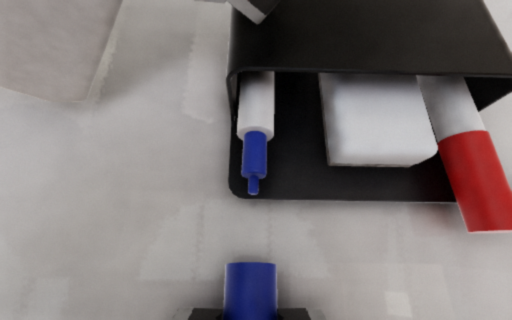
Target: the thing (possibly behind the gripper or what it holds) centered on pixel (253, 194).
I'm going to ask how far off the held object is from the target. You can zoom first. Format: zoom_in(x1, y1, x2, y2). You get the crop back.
zoom_in(160, 130, 350, 320)
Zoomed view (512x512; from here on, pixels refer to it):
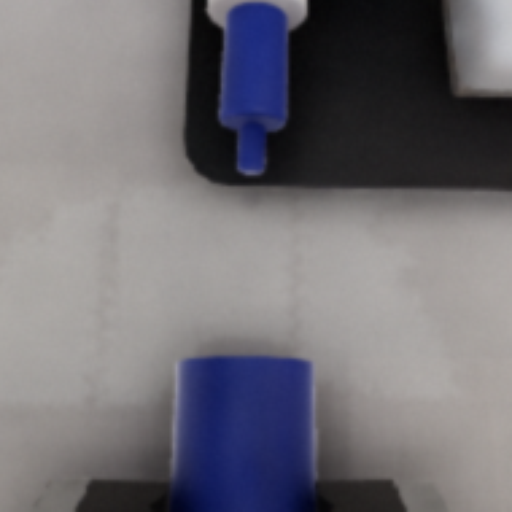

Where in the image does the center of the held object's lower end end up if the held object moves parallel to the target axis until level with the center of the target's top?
(250, 169)

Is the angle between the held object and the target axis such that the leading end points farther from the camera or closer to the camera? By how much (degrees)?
9 degrees farther

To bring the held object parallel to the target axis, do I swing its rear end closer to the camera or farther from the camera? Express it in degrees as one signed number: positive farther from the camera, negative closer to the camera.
9

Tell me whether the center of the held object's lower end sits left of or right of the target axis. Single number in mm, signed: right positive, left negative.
-0.1

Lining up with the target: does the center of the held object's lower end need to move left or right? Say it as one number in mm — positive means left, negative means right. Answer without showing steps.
-0.1

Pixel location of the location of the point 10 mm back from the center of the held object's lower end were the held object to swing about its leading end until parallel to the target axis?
(243, 447)

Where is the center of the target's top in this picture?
(250, 172)

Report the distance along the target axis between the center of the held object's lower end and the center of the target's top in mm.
27.1 mm
